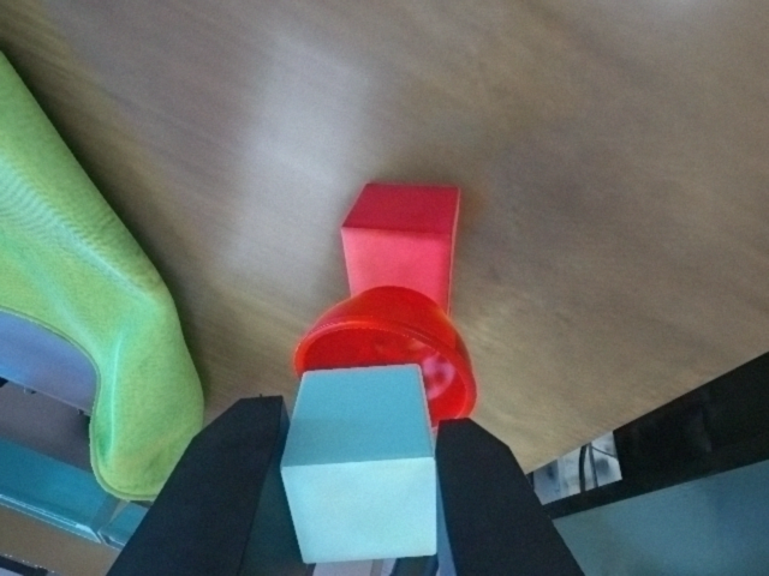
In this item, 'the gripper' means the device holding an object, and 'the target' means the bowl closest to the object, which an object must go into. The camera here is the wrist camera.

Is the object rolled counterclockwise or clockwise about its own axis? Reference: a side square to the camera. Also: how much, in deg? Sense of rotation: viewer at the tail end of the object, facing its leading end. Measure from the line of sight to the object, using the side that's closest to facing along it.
counterclockwise, 5°
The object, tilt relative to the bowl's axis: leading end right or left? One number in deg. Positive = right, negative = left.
-11
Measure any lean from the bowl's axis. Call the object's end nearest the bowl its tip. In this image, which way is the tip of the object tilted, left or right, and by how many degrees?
Left, 11 degrees
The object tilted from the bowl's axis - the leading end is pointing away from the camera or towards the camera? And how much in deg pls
away, 19°
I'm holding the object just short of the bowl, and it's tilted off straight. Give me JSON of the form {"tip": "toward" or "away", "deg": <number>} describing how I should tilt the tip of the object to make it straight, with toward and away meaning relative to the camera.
{"tip": "toward", "deg": 19}
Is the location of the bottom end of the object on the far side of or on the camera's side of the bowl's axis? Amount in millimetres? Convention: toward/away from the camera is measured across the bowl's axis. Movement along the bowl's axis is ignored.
camera's side, 10.8 mm
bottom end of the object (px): (366, 411)
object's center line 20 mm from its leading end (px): (364, 497)
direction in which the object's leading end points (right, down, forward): [-0.03, -0.42, 0.91]
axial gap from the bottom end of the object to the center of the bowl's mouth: 13.8 mm
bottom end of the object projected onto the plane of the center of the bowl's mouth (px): (381, 360)
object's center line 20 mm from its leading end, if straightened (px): (336, 512)
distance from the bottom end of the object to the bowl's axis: 10.9 mm
